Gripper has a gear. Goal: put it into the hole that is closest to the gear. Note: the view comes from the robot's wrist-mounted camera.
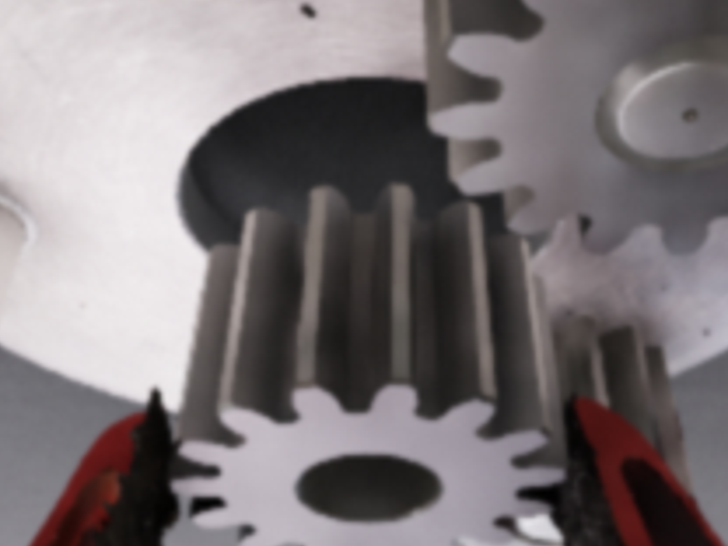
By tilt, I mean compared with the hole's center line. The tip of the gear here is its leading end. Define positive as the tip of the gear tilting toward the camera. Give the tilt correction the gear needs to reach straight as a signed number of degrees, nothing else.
5
